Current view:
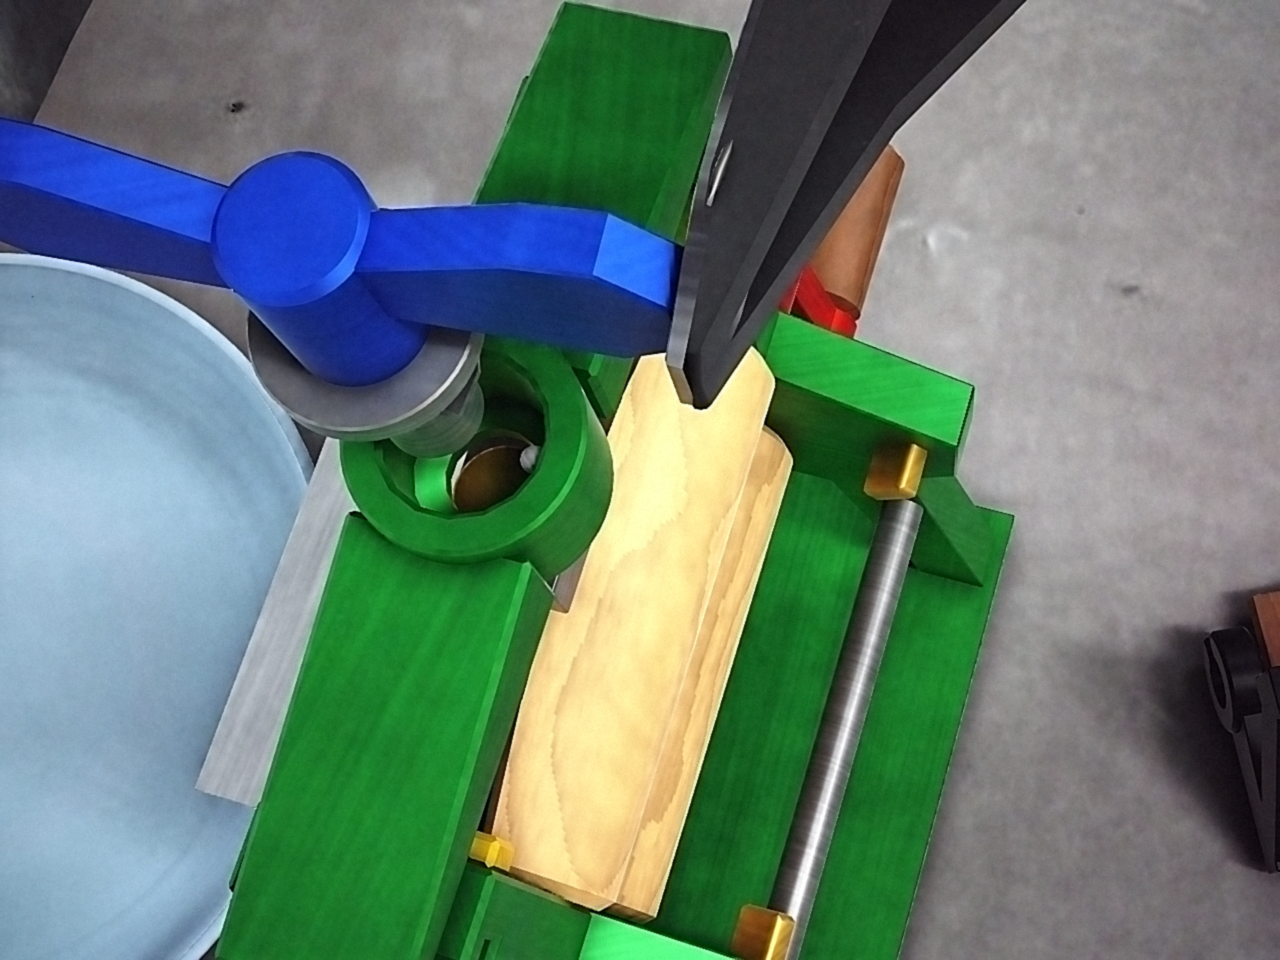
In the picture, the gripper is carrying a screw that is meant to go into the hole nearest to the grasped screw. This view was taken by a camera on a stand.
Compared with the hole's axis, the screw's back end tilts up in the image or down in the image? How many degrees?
down, 1°
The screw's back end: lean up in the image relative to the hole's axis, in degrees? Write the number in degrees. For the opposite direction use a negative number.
-1
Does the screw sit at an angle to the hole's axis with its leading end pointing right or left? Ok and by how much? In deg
left, 1°
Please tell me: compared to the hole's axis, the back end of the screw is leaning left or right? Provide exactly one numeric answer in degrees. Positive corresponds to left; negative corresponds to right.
-1
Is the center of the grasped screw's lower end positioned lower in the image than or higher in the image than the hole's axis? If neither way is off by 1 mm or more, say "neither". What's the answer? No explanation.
higher
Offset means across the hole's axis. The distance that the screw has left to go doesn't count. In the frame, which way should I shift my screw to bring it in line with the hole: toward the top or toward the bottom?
bottom
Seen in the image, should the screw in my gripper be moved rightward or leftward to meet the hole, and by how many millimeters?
Rightward, 2.4 mm
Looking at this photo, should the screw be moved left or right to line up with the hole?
It should be moved right.
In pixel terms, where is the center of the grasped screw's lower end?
(436, 413)
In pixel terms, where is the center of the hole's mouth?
(461, 432)
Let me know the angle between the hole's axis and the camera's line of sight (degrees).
24°
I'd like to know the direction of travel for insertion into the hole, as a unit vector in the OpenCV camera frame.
[0.15, 0.30, 0.94]
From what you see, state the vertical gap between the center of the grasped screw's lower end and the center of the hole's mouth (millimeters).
2.5 mm
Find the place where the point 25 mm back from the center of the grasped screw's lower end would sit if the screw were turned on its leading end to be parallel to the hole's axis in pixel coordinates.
(373, 330)
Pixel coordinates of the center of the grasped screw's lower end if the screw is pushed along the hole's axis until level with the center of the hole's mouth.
(442, 420)
